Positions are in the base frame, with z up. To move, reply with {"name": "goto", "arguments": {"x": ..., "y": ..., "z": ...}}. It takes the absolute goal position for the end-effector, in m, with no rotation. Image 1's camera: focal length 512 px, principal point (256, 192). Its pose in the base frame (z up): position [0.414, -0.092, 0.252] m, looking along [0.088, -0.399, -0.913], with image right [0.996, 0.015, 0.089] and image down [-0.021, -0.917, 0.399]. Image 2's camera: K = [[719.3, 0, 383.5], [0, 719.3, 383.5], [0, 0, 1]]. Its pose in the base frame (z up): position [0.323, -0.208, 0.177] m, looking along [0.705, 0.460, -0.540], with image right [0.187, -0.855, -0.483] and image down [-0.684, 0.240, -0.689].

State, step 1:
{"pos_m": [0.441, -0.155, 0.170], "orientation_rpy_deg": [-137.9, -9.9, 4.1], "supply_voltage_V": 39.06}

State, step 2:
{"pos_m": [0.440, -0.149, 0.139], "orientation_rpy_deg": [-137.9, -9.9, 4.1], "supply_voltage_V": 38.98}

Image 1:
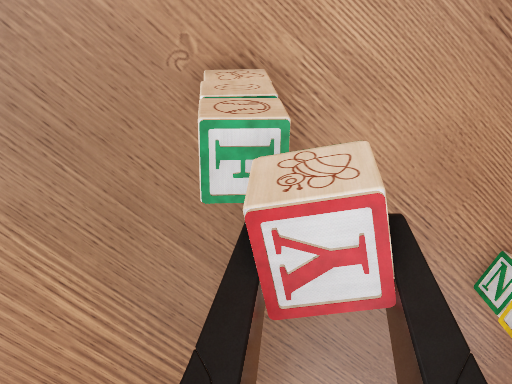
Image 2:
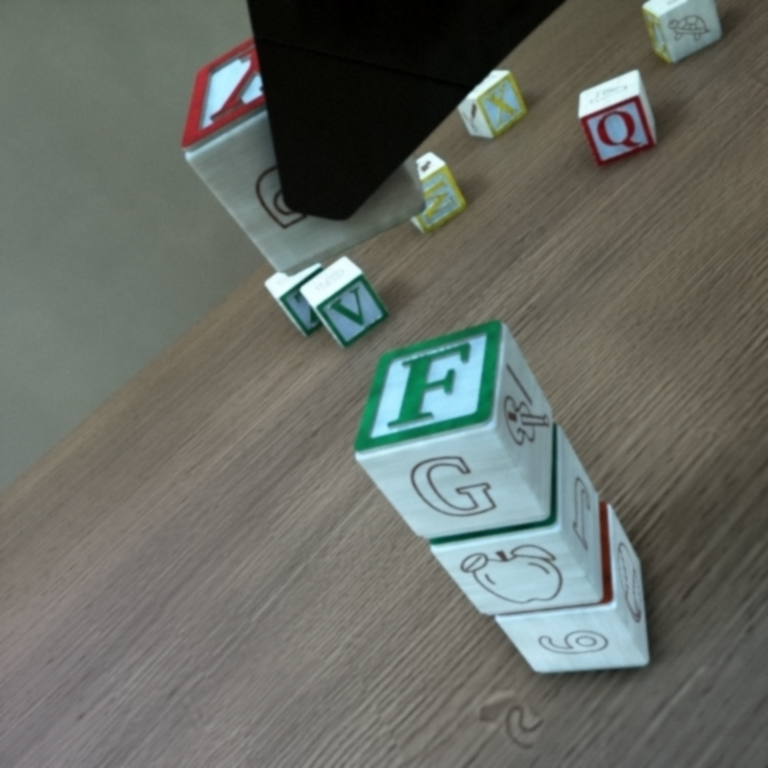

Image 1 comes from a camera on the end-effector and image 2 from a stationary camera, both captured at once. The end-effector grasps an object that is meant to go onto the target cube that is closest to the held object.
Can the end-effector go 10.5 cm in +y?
{"name": "goto", "arguments": {"x": 0.440, "y": -0.044, "z": 0.139}}

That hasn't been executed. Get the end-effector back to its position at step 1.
{"name": "goto", "arguments": {"x": 0.441, "y": -0.155, "z": 0.170}}

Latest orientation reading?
[-137.9, -9.9, 4.1]

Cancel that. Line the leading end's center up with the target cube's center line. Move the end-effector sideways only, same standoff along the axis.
{"name": "goto", "arguments": {"x": 0.423, "y": -0.151, "z": 0.139}}
